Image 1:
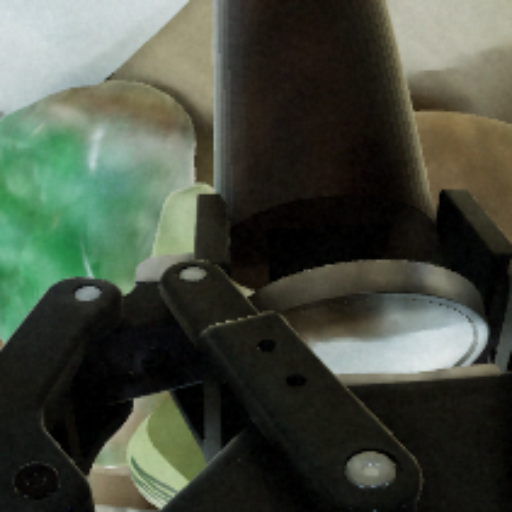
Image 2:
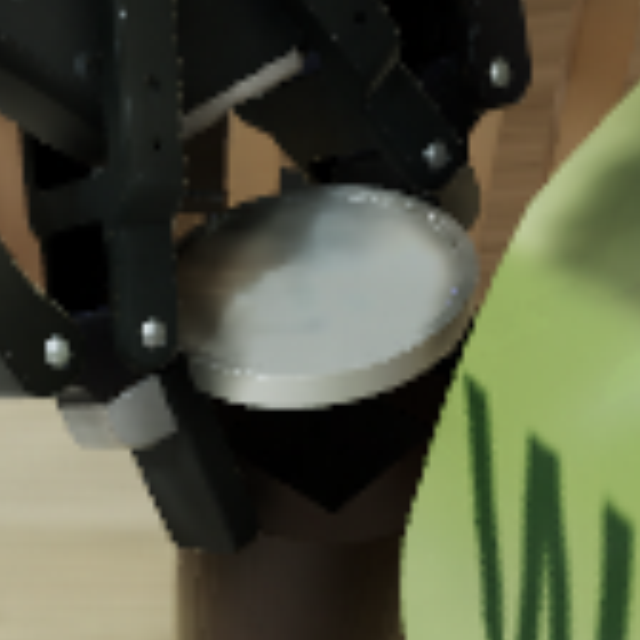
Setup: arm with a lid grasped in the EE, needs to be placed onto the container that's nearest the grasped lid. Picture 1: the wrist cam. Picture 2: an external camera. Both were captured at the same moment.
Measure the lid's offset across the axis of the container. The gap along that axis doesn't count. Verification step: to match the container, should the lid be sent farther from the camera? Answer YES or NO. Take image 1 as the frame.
YES
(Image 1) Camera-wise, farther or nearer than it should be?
Nearer
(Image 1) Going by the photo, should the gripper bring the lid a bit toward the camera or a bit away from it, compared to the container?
A bit away from the camera, 9 mm.
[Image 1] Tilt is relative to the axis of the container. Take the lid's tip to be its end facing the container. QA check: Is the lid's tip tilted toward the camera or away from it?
The tip is tilted 7° away from the camera.
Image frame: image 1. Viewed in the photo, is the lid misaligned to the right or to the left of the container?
Right
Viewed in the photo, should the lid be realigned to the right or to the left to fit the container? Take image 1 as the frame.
Left
